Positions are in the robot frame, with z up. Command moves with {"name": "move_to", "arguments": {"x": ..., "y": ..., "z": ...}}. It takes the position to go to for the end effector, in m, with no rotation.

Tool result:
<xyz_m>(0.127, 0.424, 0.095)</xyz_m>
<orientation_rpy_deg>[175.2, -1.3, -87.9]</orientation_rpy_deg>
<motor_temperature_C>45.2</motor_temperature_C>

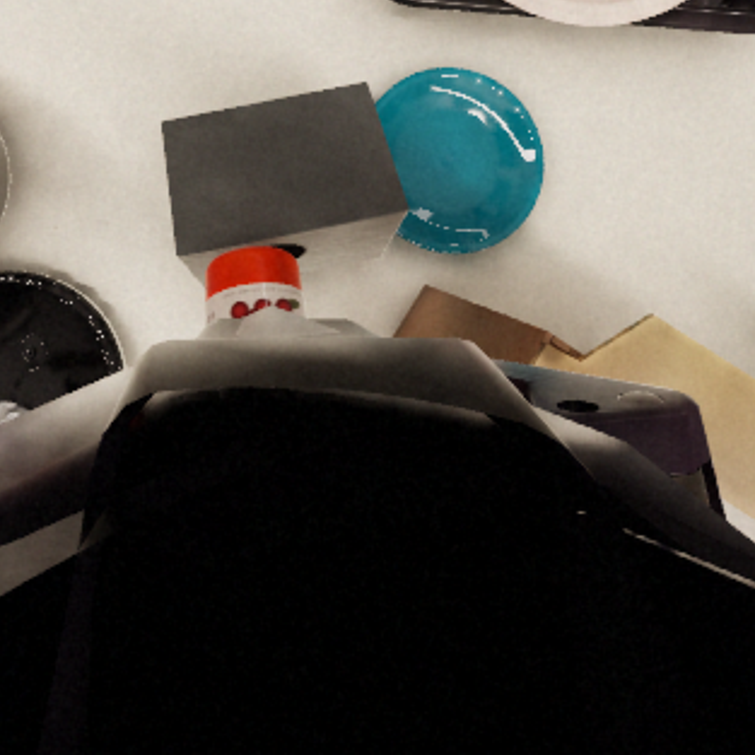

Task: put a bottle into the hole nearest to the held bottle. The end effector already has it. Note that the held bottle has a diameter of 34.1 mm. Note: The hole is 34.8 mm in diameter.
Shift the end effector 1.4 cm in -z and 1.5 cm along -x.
{"name": "move_to", "arguments": {"x": 0.112, "y": 0.424, "z": 0.081}}

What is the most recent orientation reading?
[175.2, -1.3, -87.9]
